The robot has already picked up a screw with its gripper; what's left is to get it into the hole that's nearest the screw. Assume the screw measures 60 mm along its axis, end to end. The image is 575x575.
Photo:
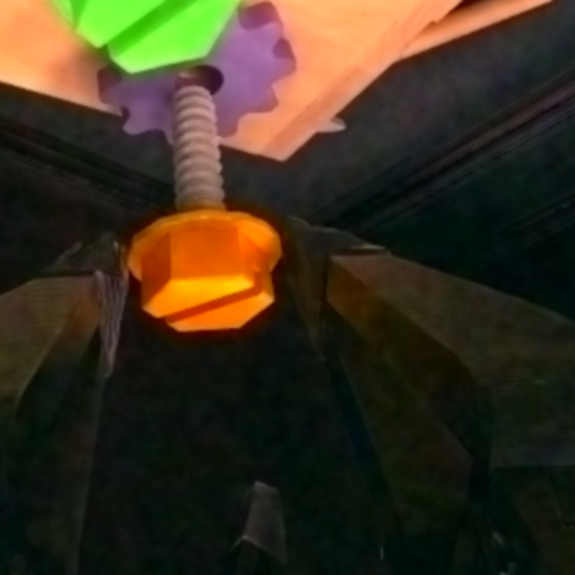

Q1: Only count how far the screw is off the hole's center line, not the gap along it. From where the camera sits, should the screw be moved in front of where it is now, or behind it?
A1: in front
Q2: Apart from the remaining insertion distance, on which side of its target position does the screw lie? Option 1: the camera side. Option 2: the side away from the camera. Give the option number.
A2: 2
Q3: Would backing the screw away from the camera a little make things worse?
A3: Yes
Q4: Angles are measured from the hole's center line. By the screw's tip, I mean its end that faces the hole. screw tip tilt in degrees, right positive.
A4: 6
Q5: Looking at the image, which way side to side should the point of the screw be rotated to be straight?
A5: Left
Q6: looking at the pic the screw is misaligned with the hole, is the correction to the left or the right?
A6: to the right
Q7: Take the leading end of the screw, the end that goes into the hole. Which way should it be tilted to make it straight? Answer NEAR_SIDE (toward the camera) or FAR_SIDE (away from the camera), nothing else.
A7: NEAR_SIDE
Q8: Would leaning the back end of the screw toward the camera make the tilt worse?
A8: Yes
